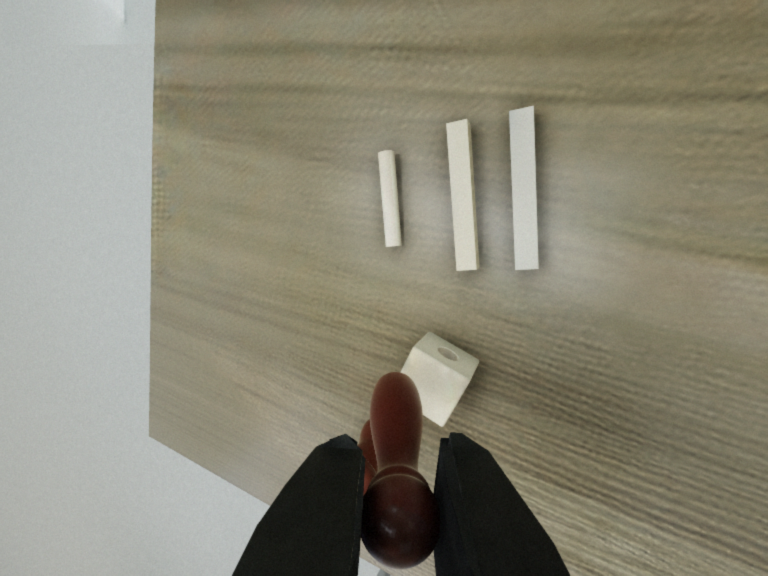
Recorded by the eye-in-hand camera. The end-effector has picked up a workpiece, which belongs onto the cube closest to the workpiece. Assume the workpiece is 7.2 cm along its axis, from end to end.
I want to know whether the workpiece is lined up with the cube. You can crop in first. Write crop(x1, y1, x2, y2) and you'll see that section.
crop(180, 216, 540, 576)
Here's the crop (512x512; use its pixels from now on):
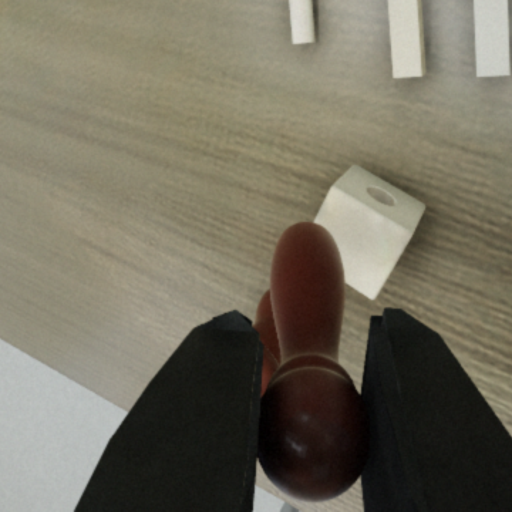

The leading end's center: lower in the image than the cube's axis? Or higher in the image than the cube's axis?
Higher

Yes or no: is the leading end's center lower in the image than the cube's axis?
No

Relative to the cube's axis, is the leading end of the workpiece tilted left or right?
Left

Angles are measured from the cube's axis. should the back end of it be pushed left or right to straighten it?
left
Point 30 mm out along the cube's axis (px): [322, 289]
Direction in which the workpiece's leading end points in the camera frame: [0.02, -0.14, 0.99]
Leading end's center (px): [306, 249]
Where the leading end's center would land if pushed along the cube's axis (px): [334, 215]
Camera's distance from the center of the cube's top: 17.0 cm
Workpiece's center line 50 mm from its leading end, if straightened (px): [213, 359]
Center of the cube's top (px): [352, 244]
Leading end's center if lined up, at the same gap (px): [327, 282]

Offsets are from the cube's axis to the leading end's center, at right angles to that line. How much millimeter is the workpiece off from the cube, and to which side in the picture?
6 mm to the left

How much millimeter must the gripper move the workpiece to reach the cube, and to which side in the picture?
6 mm to the right
